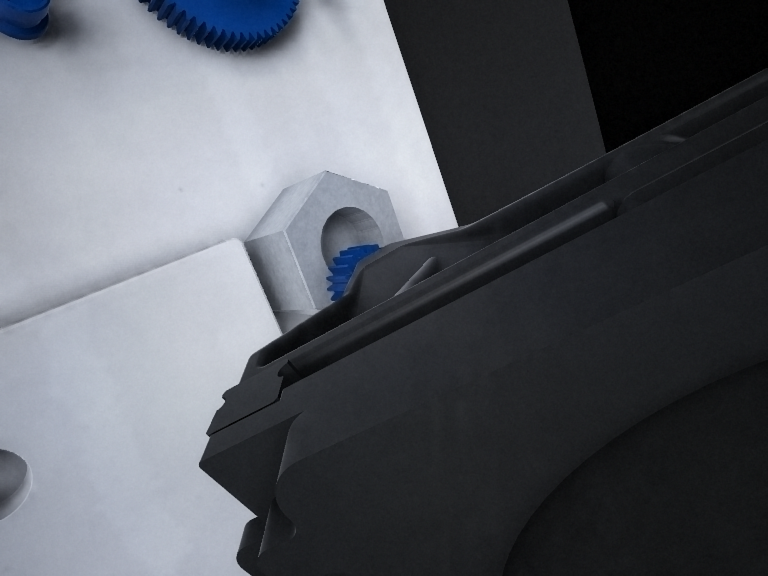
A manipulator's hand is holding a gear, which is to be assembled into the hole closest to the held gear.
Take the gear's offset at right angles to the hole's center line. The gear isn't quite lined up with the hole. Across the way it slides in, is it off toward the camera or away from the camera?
toward

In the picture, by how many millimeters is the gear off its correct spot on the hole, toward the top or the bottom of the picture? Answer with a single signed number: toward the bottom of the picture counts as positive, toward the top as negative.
+11.5 mm
